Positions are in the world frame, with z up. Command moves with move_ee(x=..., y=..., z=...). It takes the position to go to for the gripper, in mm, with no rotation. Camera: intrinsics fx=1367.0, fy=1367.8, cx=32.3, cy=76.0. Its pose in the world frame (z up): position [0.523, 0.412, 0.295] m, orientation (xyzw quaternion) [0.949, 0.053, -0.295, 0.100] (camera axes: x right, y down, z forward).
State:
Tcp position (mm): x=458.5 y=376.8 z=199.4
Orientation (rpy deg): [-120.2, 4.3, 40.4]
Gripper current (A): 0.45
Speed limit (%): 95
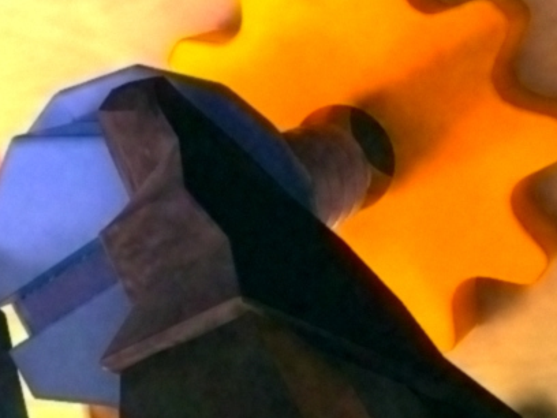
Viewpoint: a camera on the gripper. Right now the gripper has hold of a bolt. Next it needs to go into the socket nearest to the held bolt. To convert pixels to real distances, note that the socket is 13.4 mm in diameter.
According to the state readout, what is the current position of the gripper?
x=458.5 y=376.8 z=199.4
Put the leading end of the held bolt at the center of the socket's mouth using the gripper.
move_ee(x=458.6, y=377.0, z=195.8)
